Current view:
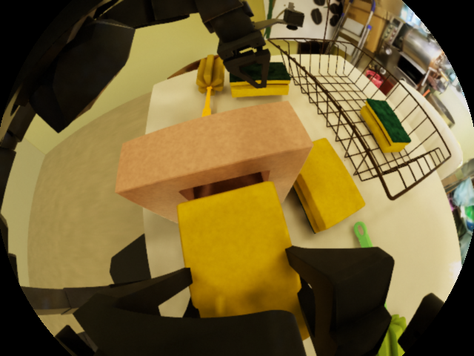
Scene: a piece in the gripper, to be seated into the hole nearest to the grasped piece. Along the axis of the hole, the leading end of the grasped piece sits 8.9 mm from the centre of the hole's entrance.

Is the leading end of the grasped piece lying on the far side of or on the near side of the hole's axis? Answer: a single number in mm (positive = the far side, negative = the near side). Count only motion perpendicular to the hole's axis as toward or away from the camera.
-6.0
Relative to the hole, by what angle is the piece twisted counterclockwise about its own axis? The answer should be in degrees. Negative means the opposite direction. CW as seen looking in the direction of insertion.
5
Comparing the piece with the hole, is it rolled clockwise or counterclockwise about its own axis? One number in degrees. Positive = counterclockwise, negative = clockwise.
5
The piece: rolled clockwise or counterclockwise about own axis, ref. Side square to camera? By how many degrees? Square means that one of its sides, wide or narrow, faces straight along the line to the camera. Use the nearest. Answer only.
Counterclockwise, 9°
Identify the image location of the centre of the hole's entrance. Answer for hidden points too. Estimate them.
(227, 191)
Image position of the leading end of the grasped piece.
(228, 199)
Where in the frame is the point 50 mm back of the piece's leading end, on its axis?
(243, 269)
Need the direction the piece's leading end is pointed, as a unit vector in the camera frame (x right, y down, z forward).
[-0.21, -0.89, 0.41]
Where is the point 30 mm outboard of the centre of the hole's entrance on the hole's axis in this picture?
(235, 229)
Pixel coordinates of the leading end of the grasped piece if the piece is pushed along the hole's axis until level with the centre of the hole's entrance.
(226, 188)
